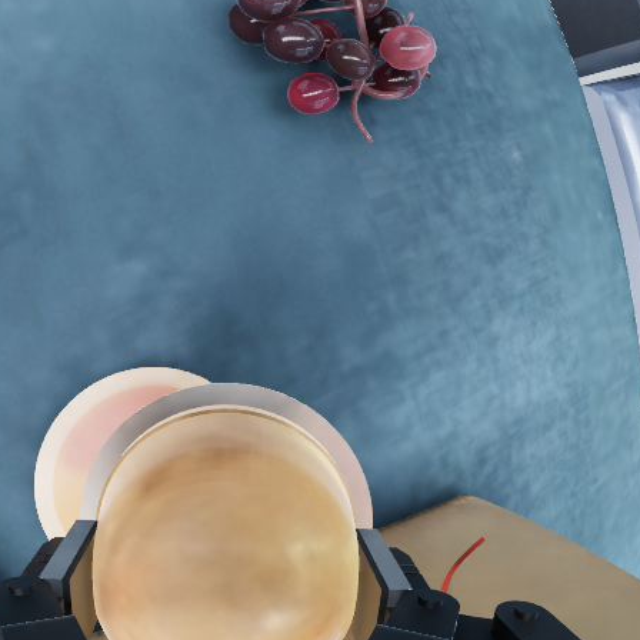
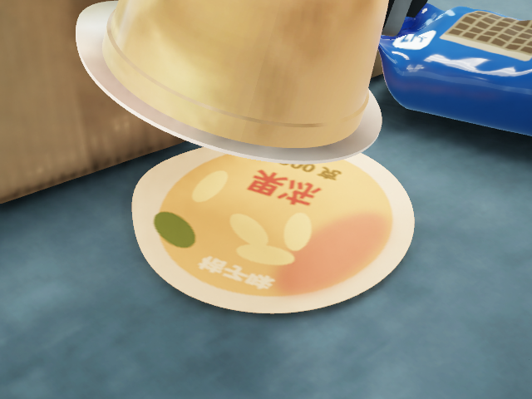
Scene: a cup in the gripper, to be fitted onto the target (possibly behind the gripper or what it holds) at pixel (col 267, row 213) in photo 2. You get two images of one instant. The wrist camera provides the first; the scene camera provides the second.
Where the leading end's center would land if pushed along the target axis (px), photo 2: (234, 219)
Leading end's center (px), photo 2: (226, 74)
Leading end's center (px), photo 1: (232, 536)
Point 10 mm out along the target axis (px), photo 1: (164, 496)
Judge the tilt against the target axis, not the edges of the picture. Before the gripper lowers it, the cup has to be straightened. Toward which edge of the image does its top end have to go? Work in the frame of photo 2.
Left
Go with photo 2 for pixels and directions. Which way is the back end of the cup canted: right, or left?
It's canted right.
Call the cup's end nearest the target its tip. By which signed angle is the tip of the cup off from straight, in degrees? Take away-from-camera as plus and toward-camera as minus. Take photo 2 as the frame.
-5.8°
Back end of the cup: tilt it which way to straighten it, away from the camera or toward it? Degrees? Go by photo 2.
Toward the camera, 5.8°
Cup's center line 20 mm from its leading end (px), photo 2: (245, 9)
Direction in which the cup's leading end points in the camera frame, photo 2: [-0.28, 0.81, 0.51]
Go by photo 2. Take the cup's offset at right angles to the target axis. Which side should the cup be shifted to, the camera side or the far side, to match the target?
The far side, 2.5 mm.
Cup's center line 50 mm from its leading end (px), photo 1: (233, 621)
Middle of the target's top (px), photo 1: (158, 488)
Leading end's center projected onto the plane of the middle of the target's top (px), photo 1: (185, 486)
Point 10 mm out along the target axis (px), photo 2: (266, 188)
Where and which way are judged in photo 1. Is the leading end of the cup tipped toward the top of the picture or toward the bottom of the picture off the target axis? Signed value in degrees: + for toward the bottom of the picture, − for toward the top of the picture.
-0.8
